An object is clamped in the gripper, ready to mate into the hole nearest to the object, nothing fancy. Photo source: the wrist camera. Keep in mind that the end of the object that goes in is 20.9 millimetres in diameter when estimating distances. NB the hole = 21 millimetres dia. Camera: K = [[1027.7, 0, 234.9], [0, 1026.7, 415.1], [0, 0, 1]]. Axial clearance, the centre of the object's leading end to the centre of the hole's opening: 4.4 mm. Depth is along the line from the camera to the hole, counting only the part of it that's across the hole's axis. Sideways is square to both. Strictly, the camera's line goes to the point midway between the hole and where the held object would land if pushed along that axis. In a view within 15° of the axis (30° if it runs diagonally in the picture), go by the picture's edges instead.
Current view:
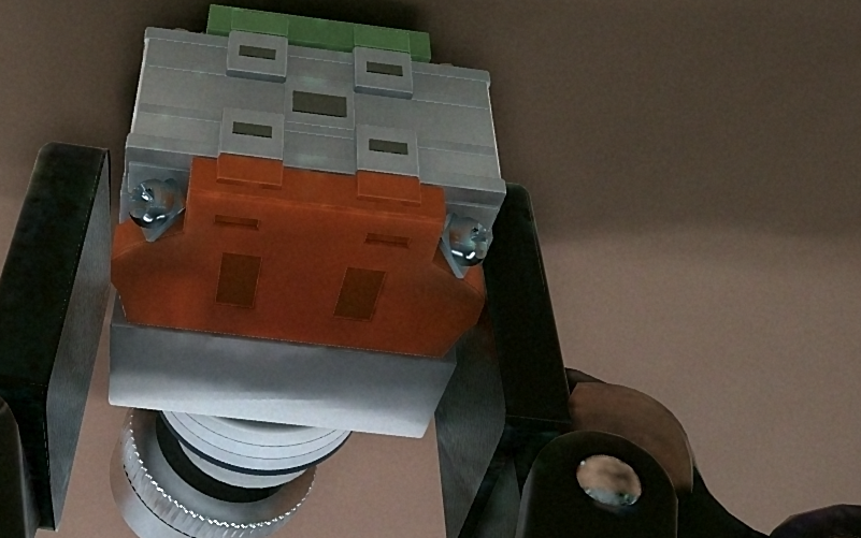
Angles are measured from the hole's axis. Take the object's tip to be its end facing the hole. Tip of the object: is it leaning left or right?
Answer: Right.
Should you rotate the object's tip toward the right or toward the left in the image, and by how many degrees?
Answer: Toward the left, 12°
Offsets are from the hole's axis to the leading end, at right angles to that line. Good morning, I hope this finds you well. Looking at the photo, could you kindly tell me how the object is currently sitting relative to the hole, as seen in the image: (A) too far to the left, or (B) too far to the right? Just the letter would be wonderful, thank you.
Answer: B
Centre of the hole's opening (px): (227, 437)
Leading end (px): (249, 425)
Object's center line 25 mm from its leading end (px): (275, 308)
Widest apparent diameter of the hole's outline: 150 px
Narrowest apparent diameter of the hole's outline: 117 px
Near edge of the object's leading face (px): (215, 480)
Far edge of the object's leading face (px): (281, 374)
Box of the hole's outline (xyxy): [155, 375, 295, 502]
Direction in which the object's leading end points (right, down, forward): [-0.11, 0.57, 0.81]
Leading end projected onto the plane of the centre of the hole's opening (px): (238, 441)
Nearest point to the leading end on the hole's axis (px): (237, 420)
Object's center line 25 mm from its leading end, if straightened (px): (322, 316)
